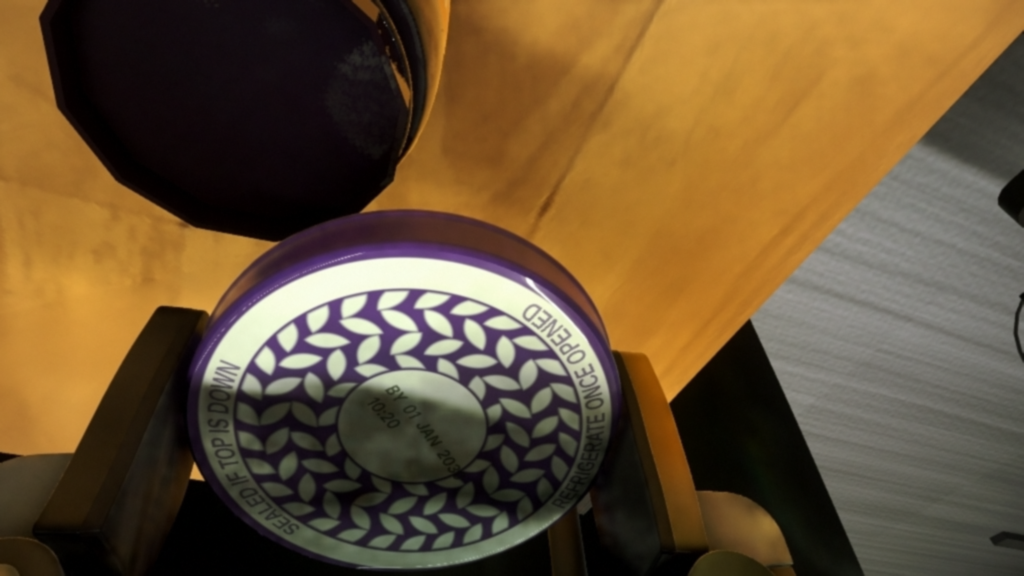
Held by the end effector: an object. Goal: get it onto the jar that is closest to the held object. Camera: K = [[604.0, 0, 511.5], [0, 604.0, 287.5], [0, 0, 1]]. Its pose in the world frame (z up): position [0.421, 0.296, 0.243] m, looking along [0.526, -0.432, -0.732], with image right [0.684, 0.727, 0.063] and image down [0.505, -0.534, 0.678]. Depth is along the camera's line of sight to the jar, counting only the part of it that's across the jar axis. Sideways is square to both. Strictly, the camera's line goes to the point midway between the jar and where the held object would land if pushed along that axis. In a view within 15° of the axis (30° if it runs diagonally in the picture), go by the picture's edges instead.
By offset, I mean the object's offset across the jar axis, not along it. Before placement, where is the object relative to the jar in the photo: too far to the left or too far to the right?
It's too far to the right.
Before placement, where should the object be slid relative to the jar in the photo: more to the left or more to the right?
It should be slid more to the left.
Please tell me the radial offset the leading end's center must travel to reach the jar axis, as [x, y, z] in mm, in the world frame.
[-44.1, -0.2, 0.0]
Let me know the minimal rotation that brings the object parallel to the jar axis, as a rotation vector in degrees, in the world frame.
[11, 7, 0]
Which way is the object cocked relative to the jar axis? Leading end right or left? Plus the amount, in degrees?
2° right
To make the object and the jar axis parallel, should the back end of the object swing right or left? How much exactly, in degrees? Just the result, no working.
2° right
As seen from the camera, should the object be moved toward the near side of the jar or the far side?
near
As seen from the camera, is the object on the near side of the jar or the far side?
far
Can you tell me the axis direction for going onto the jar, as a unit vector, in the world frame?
[0.00, 0.00, -1.00]
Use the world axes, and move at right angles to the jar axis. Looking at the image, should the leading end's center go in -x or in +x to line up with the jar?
-x
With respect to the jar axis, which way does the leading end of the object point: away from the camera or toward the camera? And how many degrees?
13° away
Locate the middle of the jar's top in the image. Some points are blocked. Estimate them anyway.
(236, 108)
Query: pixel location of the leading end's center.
(414, 394)
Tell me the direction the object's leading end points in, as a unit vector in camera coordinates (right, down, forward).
[-0.11, -0.50, 0.86]
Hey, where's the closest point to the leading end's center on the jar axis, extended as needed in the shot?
(150, 253)
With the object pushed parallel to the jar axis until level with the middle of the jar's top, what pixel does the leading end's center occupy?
(425, 242)
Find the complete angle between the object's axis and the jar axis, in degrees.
13
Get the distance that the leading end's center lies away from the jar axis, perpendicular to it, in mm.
44
